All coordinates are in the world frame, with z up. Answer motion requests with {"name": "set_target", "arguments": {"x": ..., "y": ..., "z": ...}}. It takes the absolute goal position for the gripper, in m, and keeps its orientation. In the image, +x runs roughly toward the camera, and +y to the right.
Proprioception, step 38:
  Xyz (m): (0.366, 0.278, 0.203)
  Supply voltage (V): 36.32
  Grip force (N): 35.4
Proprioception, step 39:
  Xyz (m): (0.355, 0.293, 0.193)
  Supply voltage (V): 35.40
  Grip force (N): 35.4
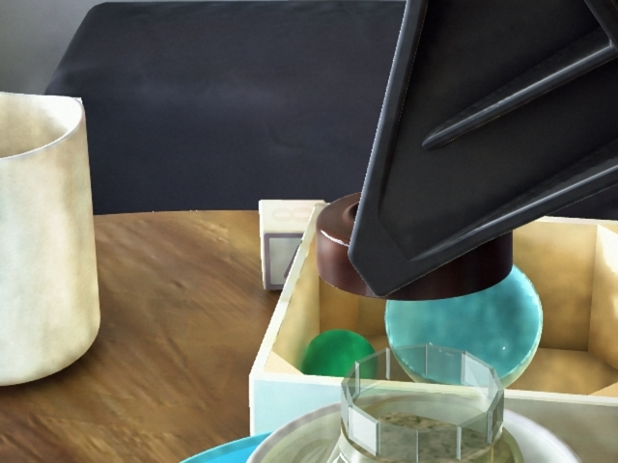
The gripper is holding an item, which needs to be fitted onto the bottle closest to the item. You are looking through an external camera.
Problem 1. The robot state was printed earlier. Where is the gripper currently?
(0.355, 0.293, 0.193)

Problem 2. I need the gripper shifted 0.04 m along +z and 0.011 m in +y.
{"name": "set_target", "arguments": {"x": 0.355, "y": 0.304, "z": 0.233}}

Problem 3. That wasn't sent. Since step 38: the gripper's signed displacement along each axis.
(-0.011, 0.015, -0.010)

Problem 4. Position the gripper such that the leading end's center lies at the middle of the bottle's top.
{"name": "set_target", "arguments": {"x": 0.352, "y": 0.295, "z": 0.158}}

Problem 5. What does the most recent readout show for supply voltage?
35.40 V
